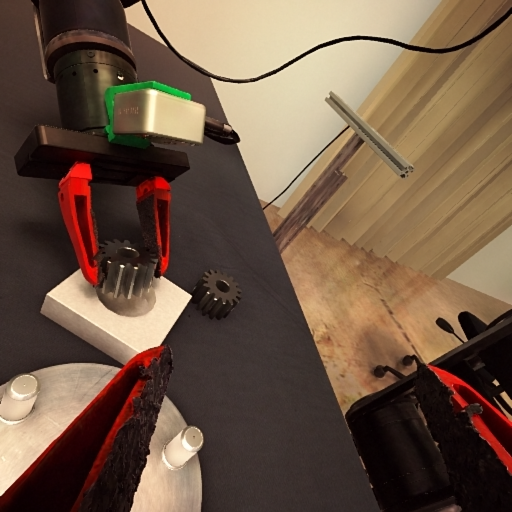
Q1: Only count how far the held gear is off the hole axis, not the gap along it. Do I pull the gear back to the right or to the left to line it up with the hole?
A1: right

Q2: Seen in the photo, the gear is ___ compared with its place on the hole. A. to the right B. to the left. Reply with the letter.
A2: B

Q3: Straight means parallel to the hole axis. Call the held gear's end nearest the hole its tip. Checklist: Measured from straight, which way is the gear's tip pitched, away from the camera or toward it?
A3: The tip is pitched 13.9° toward the camera.

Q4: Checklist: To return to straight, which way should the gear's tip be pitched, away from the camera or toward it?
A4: The tip should be pitched 13.9° away from the camera.

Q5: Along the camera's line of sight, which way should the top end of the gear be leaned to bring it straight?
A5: Toward the camera

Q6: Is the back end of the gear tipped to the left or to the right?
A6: left

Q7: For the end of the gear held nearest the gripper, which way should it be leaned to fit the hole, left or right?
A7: right

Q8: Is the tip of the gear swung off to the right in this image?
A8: Yes.
